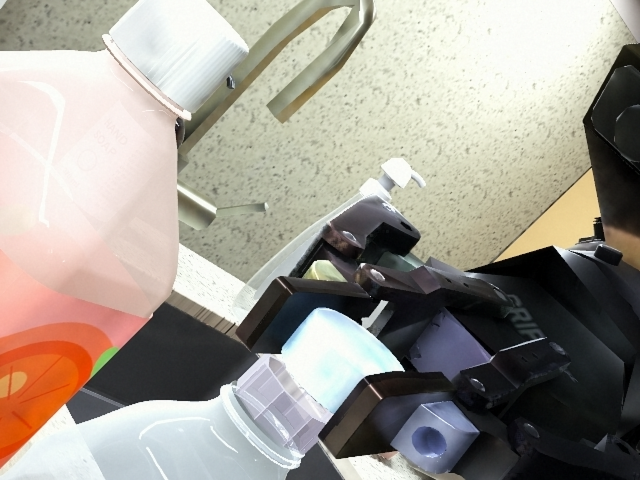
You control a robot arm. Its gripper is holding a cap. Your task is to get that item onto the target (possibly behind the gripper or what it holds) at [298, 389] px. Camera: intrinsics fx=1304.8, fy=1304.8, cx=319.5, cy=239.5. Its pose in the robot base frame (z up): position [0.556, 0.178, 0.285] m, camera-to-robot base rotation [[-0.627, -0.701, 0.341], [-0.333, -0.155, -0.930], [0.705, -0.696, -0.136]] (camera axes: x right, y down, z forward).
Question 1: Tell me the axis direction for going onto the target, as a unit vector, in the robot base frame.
[0.00, 0.00, -1.00]

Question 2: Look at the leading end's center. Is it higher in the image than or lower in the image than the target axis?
lower

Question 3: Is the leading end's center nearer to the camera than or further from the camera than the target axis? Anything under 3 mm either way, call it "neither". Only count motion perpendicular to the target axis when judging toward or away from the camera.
nearer

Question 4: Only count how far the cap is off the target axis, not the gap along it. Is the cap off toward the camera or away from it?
toward

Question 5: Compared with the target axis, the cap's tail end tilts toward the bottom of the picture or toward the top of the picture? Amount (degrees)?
6° up

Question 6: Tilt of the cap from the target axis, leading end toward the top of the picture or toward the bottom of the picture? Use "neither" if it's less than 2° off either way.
down

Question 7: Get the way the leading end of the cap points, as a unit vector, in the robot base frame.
[-0.07, -0.14, -0.99]

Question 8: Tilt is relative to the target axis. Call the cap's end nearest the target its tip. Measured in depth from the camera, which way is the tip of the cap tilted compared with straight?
Away from the camera

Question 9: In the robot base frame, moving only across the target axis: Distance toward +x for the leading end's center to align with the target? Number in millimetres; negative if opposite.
5.9
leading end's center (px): x=329, y=386
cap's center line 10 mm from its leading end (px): x=352, y=358
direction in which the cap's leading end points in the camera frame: [-0.61, 0.76, 0.24]
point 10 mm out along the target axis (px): x=325, y=363
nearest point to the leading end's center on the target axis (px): x=318, y=370
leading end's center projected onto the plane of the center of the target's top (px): x=309, y=405
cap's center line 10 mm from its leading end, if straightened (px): x=356, y=360
